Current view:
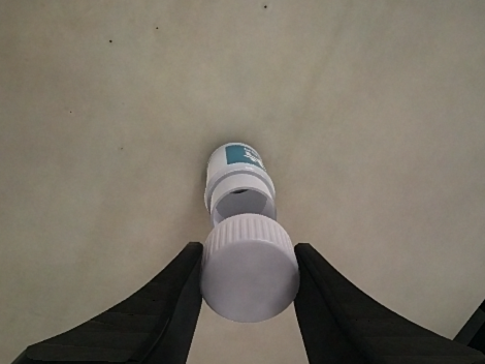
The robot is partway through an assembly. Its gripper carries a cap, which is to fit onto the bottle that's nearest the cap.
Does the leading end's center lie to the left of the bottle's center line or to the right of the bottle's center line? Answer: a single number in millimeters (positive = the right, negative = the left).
-1
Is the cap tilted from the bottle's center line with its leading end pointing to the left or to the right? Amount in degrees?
Right, 3.6°
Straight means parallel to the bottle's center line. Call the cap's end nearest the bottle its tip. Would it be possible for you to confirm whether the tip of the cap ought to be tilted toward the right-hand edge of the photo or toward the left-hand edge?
It ought to be tilted toward the left-hand edge.
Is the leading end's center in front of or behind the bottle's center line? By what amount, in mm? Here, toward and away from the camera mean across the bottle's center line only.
Behind, 5 mm
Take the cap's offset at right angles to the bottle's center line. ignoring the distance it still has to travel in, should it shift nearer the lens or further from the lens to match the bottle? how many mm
nearer the lens, 5 mm
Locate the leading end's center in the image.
x=248, y=252
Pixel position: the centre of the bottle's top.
x=244, y=217
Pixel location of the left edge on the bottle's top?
x=211, y=224
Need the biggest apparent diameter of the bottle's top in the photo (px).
67 px
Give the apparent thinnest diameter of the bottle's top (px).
59 px
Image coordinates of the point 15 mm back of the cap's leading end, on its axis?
x=249, y=278
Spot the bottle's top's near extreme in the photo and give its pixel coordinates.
x=238, y=187
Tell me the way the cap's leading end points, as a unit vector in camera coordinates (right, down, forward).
[-0.04, -0.28, 0.96]
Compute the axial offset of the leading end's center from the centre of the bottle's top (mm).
20 mm
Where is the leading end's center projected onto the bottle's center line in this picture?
x=248, y=241
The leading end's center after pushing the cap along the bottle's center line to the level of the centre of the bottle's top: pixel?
x=243, y=227
